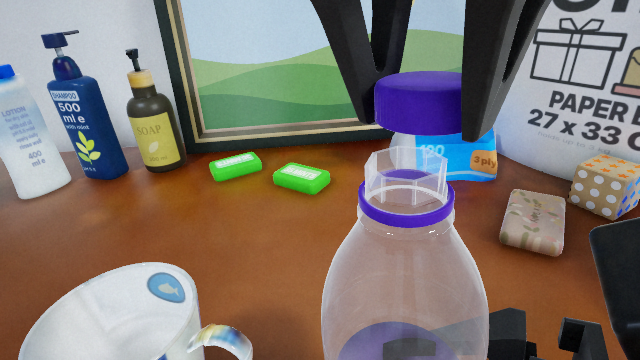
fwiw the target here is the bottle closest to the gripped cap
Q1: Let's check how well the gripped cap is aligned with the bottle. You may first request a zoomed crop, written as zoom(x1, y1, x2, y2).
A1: zoom(330, 50, 510, 230)
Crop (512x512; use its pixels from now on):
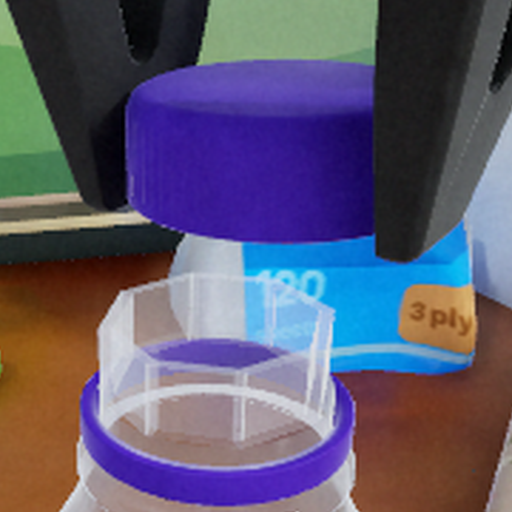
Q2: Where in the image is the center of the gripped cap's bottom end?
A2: [271, 196]
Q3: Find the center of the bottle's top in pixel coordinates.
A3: [216, 318]
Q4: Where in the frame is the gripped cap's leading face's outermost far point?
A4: [270, 158]
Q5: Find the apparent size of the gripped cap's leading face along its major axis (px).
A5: 297
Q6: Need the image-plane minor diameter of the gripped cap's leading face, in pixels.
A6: 87
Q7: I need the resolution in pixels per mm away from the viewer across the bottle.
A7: 4.2
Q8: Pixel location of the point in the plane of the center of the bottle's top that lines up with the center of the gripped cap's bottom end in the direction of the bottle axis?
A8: [265, 293]
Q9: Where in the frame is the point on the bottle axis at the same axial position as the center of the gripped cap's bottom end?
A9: [220, 218]
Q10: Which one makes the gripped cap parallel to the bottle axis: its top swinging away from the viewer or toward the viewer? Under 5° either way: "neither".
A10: neither
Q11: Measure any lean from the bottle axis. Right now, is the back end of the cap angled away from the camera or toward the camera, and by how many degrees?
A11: Away from the camera, 3 degrees
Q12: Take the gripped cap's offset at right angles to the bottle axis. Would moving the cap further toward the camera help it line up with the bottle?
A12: Yes
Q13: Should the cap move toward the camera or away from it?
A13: toward
